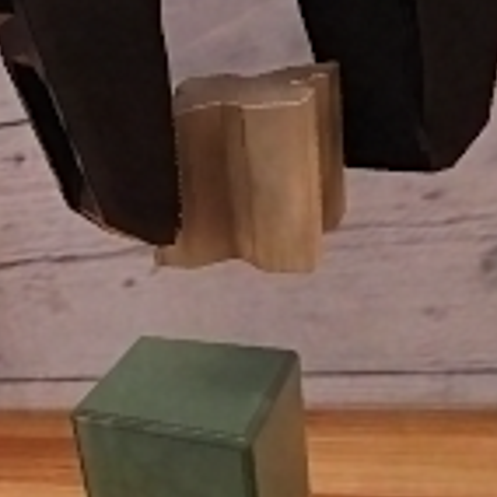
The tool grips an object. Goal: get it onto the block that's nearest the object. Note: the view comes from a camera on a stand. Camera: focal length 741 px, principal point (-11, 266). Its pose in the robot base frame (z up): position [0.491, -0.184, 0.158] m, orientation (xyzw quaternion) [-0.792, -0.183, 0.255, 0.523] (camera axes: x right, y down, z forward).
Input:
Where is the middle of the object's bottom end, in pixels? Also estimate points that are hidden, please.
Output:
(251, 239)
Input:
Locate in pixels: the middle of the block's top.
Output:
(184, 378)
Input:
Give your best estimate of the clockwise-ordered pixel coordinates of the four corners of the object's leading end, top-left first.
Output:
(202, 212), (347, 211), (314, 275), (151, 268)
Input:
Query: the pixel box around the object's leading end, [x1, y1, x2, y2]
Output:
[151, 211, 347, 275]
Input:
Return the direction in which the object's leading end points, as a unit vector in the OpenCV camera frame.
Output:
[0.22, 0.91, 0.36]
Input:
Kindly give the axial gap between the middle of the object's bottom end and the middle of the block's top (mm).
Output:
19.3 mm
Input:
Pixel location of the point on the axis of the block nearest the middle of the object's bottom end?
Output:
(169, 271)
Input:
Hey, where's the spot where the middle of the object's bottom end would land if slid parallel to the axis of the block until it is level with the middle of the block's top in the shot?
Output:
(262, 344)
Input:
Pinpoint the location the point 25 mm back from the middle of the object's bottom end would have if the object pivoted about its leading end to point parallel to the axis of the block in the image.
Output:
(235, 86)
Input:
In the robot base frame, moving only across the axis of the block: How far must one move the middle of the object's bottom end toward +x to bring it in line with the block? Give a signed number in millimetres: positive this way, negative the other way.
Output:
-8.6
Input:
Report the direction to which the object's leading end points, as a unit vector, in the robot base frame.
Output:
[-0.02, 0.04, -1.00]
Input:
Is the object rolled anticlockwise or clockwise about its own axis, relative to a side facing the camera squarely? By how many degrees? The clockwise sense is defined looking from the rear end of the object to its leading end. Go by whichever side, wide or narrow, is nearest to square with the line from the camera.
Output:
clockwise, 18 deg
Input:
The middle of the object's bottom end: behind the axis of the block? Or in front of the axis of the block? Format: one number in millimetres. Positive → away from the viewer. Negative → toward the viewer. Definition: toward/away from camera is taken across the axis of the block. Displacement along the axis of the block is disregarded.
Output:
9.8
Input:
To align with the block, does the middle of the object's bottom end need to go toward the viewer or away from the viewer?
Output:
toward
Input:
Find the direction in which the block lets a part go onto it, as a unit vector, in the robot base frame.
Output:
[0.00, 0.00, -1.00]
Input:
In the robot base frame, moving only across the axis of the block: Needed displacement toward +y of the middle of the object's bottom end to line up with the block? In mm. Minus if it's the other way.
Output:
-13.9
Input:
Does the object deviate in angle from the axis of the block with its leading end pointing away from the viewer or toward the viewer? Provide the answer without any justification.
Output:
away
